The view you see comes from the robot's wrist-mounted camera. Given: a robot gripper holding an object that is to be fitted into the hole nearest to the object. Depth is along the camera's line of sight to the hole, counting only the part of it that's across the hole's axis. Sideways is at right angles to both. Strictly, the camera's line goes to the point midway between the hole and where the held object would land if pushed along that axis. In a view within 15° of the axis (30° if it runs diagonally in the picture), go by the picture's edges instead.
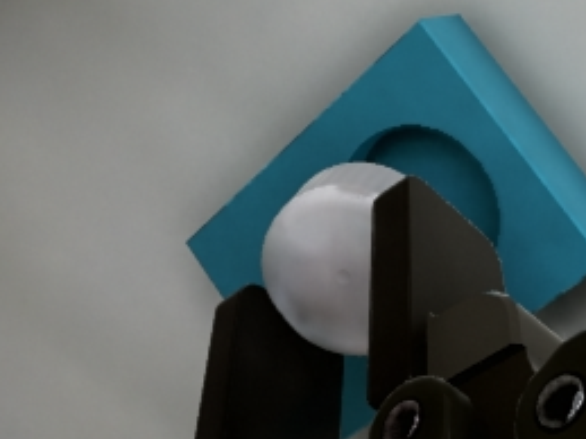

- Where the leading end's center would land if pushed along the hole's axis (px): [426, 211]
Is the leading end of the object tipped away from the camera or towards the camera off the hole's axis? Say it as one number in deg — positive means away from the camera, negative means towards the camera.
6
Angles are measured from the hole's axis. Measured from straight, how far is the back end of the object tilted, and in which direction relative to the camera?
6°, toward the camera
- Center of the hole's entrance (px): [415, 213]
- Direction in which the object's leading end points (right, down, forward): [0.28, -0.28, 0.92]
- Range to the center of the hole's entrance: 16.9 cm
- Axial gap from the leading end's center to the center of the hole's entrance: 22.8 mm
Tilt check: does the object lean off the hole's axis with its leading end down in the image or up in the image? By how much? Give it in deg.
Up, 12°
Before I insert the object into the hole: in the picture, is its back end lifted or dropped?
Dropped
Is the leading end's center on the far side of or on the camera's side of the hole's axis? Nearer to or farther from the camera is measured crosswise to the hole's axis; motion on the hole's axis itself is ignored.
Camera's side
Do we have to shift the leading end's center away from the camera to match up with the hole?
Yes
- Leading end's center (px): [366, 244]
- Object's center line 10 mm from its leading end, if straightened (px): [335, 261]
